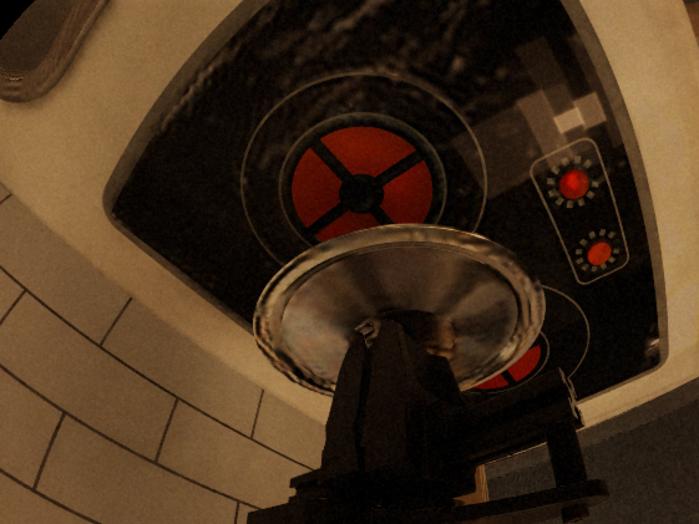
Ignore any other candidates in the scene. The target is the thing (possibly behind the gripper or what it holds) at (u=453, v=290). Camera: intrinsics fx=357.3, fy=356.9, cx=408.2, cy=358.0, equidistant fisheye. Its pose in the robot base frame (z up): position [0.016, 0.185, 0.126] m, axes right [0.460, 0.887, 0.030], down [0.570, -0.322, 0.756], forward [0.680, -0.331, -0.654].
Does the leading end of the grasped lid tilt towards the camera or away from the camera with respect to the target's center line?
Towards

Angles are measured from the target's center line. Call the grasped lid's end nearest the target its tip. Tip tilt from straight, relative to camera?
9.7° toward the camera.

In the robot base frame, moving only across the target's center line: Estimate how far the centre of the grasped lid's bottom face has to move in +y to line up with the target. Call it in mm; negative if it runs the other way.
16.5

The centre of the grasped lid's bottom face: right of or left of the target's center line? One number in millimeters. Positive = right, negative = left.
-21.7

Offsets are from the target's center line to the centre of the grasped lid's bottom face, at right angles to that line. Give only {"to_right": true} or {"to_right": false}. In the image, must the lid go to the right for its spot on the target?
{"to_right": true}

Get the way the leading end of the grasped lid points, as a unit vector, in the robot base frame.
[-0.17, 0.02, -0.98]

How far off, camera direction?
11.0 mm too close to the camera.

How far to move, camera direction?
11.0 mm away from the camera.

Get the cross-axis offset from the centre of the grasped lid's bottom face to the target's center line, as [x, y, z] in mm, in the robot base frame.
[17.8, 16.5, 0.0]

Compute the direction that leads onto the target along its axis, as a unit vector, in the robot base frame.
[0.00, 0.00, -1.00]

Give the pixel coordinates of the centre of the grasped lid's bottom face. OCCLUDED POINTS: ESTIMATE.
[401, 336]

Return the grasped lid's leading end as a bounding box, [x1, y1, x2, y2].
[275, 238, 523, 391]

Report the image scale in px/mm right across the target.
2.3

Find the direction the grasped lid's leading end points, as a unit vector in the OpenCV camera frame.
[-0.09, -0.85, 0.52]

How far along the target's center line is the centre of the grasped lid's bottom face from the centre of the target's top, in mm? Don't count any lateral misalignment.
35.4 mm

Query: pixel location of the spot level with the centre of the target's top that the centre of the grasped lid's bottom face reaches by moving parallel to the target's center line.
[400, 275]

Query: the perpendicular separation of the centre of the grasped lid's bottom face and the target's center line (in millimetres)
24.3
